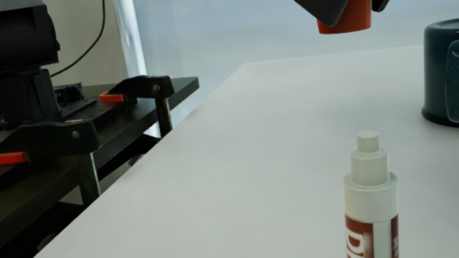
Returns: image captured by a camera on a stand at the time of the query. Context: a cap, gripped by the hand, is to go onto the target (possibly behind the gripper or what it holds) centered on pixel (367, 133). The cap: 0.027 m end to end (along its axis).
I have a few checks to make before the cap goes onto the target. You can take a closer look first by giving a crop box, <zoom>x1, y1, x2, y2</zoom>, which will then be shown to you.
<zoom>239, 0, 459, 220</zoom>
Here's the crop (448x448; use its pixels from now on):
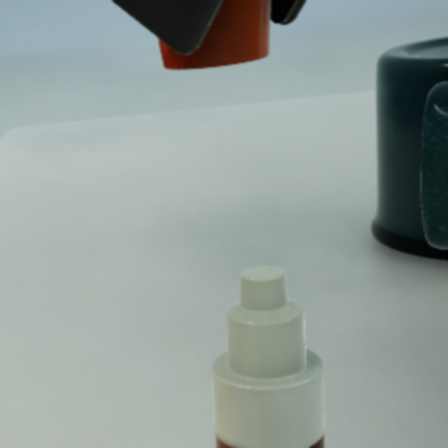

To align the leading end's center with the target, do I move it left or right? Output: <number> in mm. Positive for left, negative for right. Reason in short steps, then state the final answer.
Leading end at x=215, y=61, target at x=262, y=271
Gap along the axis ≈ 32.5 mm
Pushed straight on, it lands at x=230, y=272
Its miss has a component of 32.2 px left
Scale that way ≈ 6.71 px/mm
Offset = 32.2 / 6.71 = 4.8 mm
=> -4.8

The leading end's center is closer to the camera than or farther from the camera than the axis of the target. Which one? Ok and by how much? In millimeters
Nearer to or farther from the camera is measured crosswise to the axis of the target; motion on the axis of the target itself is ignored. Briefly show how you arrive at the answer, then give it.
Leading end at x=215, y=61, target at x=262, y=271
Gap along the axis ≈ 32.5 mm
Pushed straight on, it lands at x=230, y=272
Its miss has a component of 1.5 px farther from the camera
Scale that way ≈ 2.09 px/mm
Offset = 1.5 / 2.09 = 0.7 mm
=> 0.7 mm farther

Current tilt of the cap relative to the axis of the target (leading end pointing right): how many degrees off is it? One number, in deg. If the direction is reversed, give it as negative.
0
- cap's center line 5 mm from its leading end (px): x=213, y=26
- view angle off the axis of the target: 71°
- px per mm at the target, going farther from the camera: 2.1
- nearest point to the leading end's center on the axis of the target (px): x=250, y=58
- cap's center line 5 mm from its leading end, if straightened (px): x=213, y=26
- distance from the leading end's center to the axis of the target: 4.9 mm
